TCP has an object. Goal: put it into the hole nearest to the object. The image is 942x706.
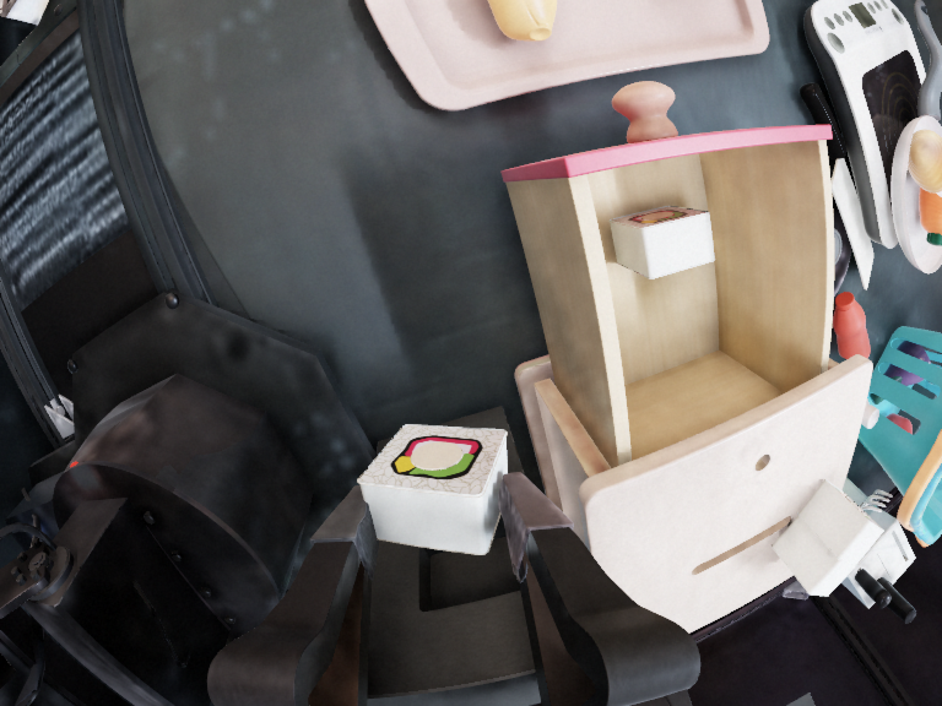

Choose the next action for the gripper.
Swing the object's rear end 13° to the left, pivoting on its leading end. Roll it 19° anticlockwise, as seen from its rear end. Then slide it straight in.

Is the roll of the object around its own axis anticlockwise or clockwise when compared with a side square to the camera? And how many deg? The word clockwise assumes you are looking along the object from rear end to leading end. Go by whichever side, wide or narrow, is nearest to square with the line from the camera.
22° clockwise

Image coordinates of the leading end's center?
(444, 511)

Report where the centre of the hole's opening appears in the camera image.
(467, 560)

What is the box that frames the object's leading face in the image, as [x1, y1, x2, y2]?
[369, 474, 511, 557]

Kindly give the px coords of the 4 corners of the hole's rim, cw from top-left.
(418, 535), (510, 512), (528, 587), (419, 612)

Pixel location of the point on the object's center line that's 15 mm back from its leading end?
(439, 473)

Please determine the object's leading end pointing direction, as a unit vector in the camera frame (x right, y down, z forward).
[0.08, 0.95, 0.30]

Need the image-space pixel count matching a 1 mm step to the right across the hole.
2.7

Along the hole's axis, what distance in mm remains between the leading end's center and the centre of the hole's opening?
27.4 mm

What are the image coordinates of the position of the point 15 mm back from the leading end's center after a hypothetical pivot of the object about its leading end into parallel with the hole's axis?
(429, 478)

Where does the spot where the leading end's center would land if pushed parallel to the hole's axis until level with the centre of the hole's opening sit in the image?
(468, 560)
